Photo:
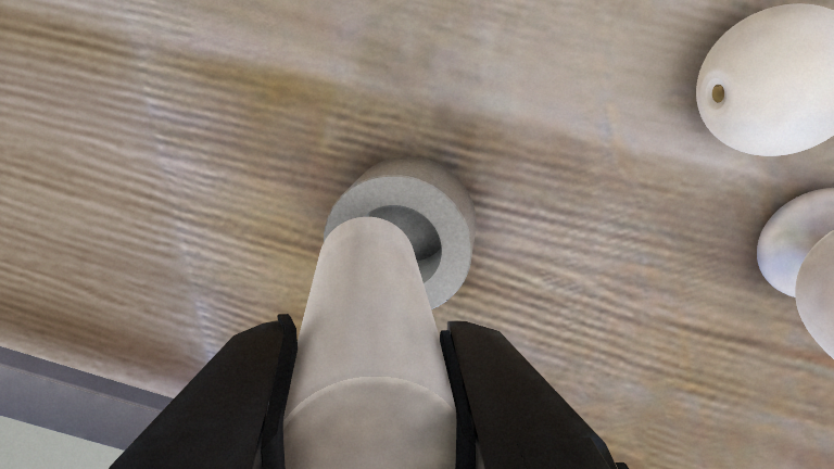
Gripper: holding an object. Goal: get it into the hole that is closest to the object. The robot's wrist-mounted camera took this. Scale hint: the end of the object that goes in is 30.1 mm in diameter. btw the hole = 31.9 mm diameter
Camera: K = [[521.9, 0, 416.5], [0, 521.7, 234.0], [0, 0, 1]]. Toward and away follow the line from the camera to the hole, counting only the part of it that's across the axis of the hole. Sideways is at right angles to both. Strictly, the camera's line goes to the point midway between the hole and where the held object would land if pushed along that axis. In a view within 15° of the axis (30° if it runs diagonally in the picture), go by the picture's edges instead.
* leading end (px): [367, 262]
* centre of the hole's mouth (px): [396, 248]
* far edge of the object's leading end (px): [347, 303]
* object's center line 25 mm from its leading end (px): [367, 293]
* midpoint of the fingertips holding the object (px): [368, 374]
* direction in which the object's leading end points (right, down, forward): [-0.09, -0.28, 0.96]
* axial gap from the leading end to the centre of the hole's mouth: 18.8 mm
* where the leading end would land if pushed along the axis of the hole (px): [380, 241]

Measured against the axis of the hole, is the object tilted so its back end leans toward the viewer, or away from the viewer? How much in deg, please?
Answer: 11° toward

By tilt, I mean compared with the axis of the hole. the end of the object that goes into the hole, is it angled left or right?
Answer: left

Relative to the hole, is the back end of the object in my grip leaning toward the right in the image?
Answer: Yes
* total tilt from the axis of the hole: 15°
